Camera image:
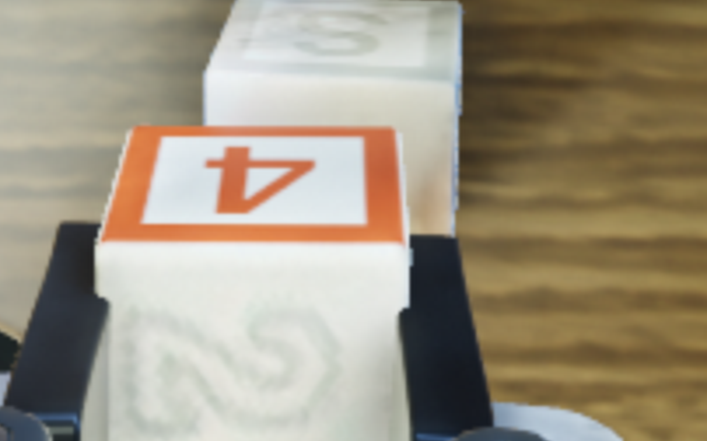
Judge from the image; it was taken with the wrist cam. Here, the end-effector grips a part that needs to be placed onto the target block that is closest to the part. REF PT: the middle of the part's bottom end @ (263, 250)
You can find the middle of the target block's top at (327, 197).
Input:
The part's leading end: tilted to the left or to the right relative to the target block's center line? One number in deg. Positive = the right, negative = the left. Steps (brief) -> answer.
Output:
Leading end at (263, 250)
20 mm back along its center line: (256, 338)
If it were straight, that would be at (239, 334)
The difference has a component of 17.8 px to the right
At about 9.99 px/mm, that's 17.8 / 9.99 = 1.8 mm
Its tail end leans asin(1.8 / 20) = 5° that way, so its leading end points to the left
Final answer: -5
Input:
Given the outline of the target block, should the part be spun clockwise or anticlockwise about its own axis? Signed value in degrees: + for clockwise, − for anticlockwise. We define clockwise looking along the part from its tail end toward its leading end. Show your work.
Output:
Across its leading end, its midline runs from (129, 247) to (396, 253)
Matched to the target block, that would run from (129, 248) to (396, 252)
So it's rolled about 0°
Final answer: 0
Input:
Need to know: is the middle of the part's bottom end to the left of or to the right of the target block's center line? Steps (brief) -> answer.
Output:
Leading end at (263, 250), target block at (327, 197)
Gap along the axis ≈ 6.3 mm
Pushed straight on, it lands at (269, 227)
Its miss has a component of 48.5 px to the left
Scale that way ≈ 8.82 px/mm
Offset = 48.5 / 8.82 = 5.5 mm
Final answer: left
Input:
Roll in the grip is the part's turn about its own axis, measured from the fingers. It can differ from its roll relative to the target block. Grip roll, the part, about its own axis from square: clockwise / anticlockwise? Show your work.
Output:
Across its leading end, its midline runs from (129, 247) to (396, 253)
Square in the fingers, that would run from (129, 243) to (396, 257)
So it's rolled about 2° anticlockwise
Final answer: anticlockwise
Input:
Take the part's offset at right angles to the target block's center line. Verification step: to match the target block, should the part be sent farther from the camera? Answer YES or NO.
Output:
NO
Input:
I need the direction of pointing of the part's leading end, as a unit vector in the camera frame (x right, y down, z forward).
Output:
[0.04, -0.24, 0.97]
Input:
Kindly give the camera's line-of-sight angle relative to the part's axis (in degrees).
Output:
26
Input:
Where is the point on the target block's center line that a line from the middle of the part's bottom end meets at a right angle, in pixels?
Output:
(322, 219)
